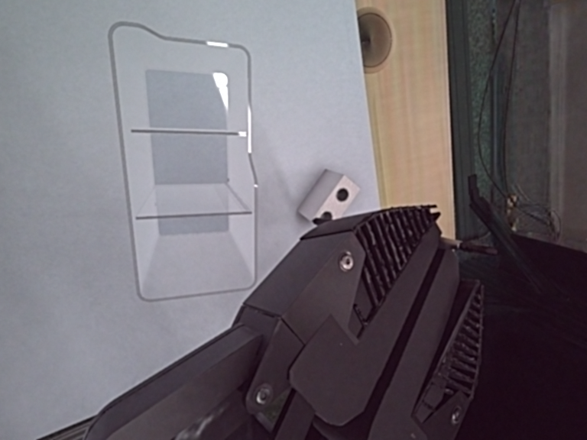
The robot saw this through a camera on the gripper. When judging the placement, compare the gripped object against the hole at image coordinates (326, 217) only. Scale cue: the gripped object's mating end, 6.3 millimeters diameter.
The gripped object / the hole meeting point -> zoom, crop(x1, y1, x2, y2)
crop(260, 190, 360, 290)
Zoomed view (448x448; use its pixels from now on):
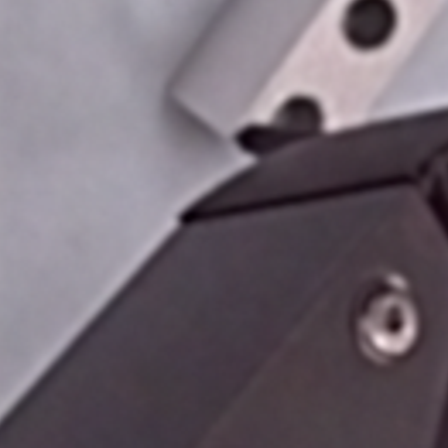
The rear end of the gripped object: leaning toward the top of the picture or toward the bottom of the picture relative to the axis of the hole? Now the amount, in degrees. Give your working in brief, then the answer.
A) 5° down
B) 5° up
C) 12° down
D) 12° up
Leading end at (245, 138)
10 mm back along its center line: (269, 142)
If it were straight, that would be at (267, 154)
The difference has a component of 11.6 px toward the top of the picture
At about 5.68 px/mm, that's 11.6 / 5.68 = 2.0 mm
Its rear end leans asin(2.0 / 10) = 12° that way, so its leading end points toward the bottom of the picture
Answer: D
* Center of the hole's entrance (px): (296, 123)
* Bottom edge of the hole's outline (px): (295, 151)
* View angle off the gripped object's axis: 24°
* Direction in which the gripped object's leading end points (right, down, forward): [-0.34, -0.07, 0.94]
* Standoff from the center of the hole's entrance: 0.7 mm
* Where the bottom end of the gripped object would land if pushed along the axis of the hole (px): (243, 137)
